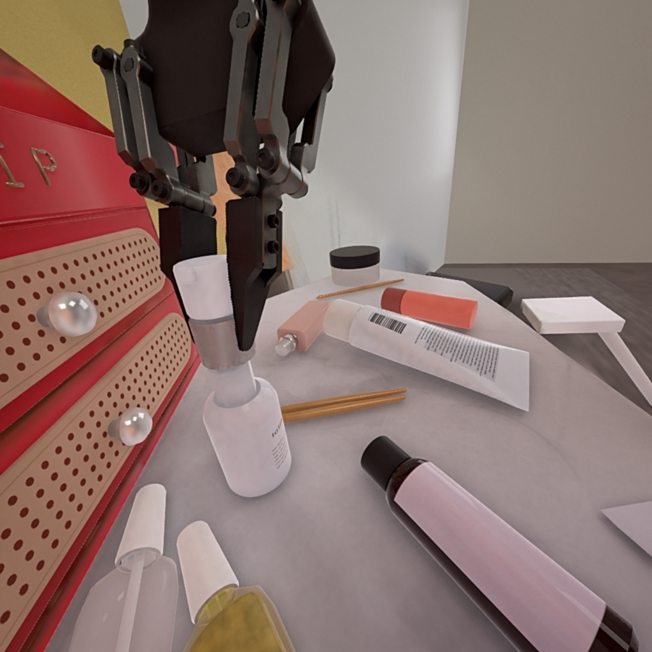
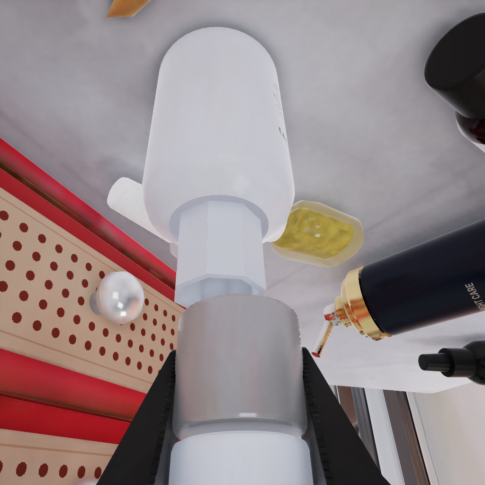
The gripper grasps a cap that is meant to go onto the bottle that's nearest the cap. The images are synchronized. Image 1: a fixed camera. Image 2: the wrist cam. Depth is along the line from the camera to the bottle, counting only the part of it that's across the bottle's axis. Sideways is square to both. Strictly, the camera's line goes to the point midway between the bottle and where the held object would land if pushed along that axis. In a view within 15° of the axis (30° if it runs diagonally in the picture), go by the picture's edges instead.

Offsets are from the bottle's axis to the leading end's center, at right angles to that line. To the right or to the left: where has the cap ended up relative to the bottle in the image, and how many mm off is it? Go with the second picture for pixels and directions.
To the right, 4.0 mm

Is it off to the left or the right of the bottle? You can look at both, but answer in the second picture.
right

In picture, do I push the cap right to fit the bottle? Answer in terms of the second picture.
No

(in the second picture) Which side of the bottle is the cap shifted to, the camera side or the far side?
The far side, 1.5 mm.

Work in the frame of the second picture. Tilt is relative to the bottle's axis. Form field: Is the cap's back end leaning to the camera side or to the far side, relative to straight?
The back end leans 2° to the camera side.

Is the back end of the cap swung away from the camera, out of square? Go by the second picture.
No

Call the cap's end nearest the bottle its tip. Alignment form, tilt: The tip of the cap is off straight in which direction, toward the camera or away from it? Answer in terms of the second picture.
The tip is off straight by 2° away from the camera.
